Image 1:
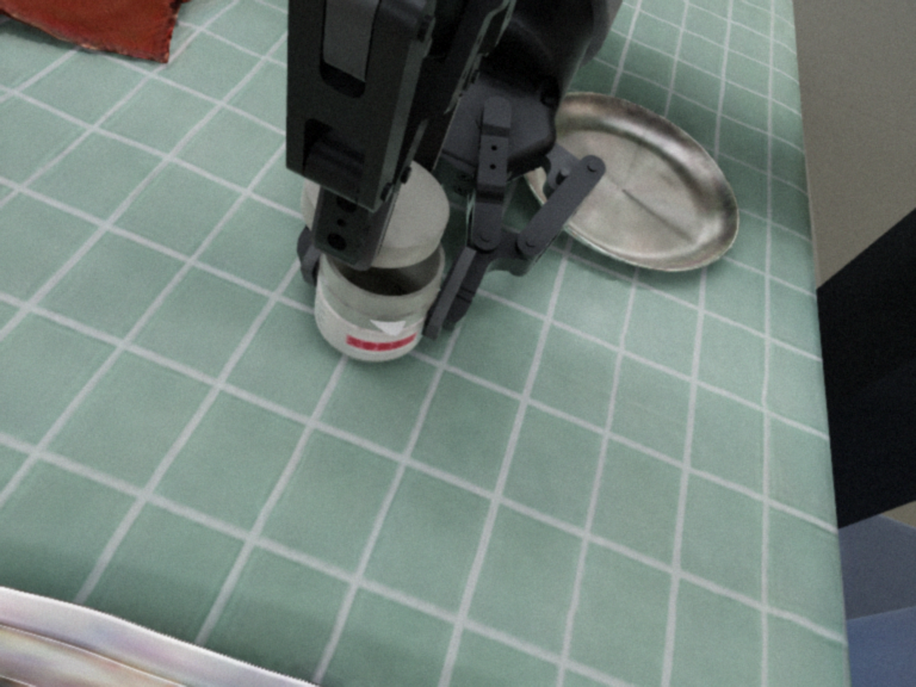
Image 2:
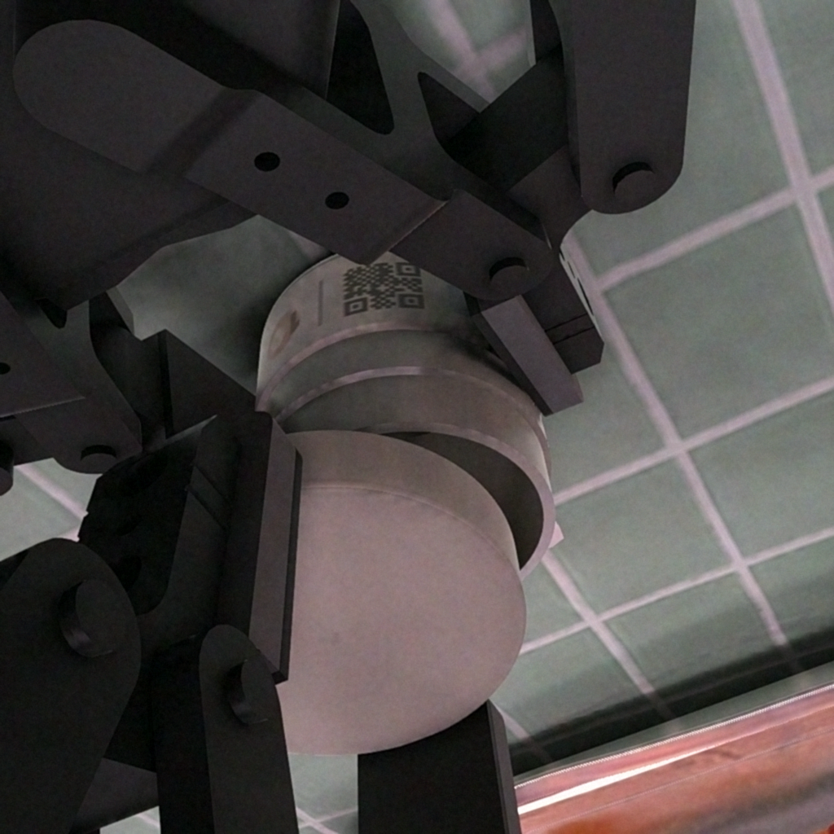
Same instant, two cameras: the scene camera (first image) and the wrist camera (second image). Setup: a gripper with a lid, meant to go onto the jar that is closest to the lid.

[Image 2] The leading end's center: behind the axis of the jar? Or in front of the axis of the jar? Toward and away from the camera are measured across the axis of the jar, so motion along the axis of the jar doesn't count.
in front
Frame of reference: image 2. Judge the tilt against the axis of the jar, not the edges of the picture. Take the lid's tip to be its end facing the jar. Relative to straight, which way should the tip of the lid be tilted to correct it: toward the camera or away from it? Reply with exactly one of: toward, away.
toward
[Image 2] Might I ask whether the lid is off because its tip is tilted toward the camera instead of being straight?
No
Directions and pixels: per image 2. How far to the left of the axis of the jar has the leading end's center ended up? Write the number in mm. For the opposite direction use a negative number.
+11.0
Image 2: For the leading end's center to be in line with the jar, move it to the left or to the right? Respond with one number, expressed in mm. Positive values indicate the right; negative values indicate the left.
+11.0
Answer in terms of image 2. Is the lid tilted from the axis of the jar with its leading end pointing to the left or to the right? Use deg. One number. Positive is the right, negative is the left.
+0.5
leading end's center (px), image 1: (373, 215)
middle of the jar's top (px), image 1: (386, 250)
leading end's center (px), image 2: (333, 577)
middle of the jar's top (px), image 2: (405, 533)
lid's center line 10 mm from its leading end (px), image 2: (332, 629)
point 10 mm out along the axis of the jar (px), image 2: (409, 585)
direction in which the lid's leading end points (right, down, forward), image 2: [-0.06, -0.58, 0.81]
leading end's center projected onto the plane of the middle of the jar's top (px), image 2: (332, 532)
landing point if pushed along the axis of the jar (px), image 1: (370, 230)
